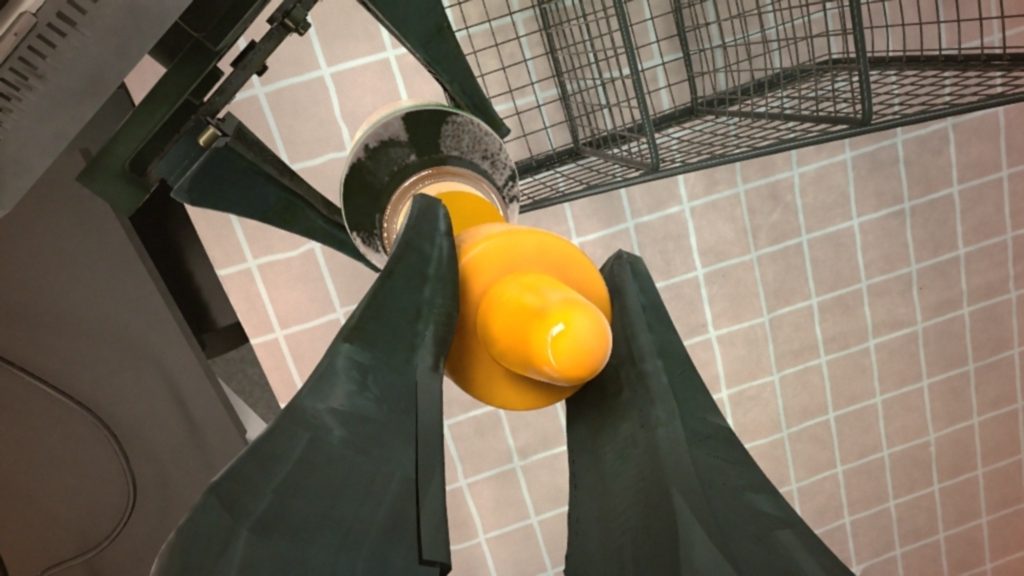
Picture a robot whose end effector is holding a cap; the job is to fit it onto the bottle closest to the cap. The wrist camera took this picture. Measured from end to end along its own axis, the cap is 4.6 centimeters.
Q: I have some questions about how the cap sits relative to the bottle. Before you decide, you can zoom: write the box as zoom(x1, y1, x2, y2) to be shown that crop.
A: zoom(300, 70, 760, 530)
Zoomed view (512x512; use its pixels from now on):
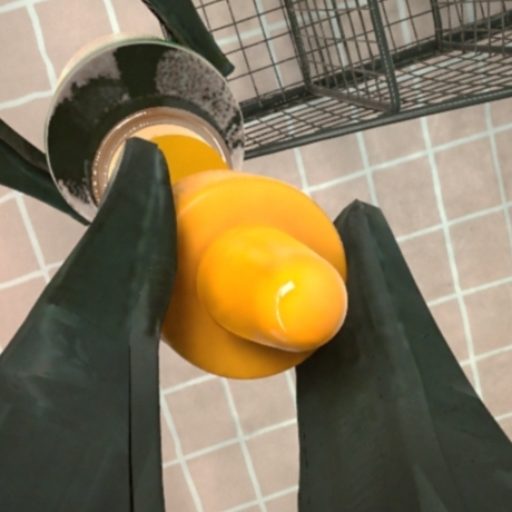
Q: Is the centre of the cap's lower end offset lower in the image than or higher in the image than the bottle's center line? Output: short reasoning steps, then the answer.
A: Leading end at (221, 265), bottle at (173, 196)
Gap along the axis ≈ 33.9 mm
Pushed straight on, it lands at (194, 217)
Its miss has a component of 21.7 px down in the image
Scale that way ≈ 4.78 px/mm
Offset = 21.7 / 4.78 = 4.5 mm
So: lower
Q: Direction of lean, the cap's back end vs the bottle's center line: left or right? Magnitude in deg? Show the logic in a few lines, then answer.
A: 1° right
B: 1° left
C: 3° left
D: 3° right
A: Leading end at (221, 265)
30 mm back along its center line: (270, 290)
If it were straight, that would be at (258, 331)
The difference has a component of 12.4 px right
At about 7.43 px/mm, that's 12.4 / 7.43 = 1.7 mm
Its back end leans asin(1.7 / 30) = 3° that way, so its leading end points left
So: D
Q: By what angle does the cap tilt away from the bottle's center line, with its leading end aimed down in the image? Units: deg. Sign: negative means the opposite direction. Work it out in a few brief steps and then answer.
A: Leading end at (221, 265)
30 mm back along its center line: (270, 290)
If it were straight, that would be at (258, 331)
The difference has a component of 38.8 px up in the image
At about 7.14 px/mm, that's 38.8 / 7.14 = 5.4 mm
Its back end leans asin(5.4 / 30) = 10° that way, so its leading end points down in the image
So: +10
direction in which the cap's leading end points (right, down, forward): [-0.23, -0.08, 0.97]
